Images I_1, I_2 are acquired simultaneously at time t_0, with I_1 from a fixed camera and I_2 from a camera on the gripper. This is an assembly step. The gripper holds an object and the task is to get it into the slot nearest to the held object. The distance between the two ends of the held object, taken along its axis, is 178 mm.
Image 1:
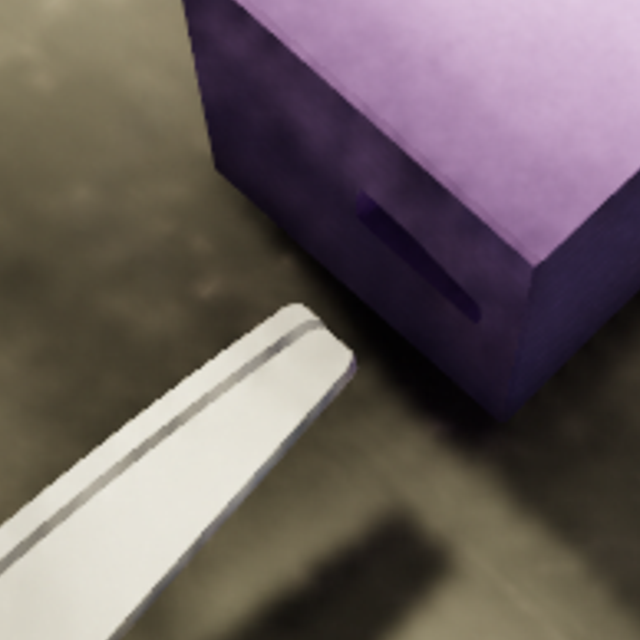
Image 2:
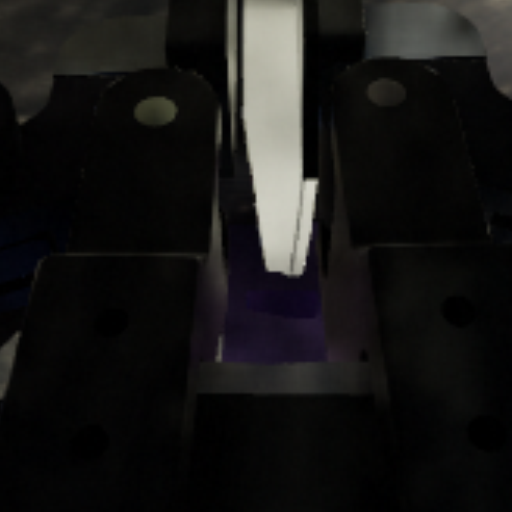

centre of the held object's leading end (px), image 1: (328, 332)
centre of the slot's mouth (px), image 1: (418, 257)
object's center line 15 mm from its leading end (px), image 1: (184, 465)
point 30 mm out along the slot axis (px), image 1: (133, 519)
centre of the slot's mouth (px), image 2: (281, 304)
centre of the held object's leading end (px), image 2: (284, 269)
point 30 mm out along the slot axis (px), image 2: (279, 190)
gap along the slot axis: 9.5 mm
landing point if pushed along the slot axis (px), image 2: (284, 302)
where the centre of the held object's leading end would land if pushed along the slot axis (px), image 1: (413, 254)
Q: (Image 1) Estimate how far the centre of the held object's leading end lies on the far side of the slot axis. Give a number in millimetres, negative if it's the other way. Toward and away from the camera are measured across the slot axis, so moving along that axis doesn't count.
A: 0.5
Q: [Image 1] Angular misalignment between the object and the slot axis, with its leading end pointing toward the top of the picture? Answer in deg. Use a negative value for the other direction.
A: 0
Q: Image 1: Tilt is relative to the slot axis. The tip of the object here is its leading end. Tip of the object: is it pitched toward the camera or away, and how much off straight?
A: Toward, 4°
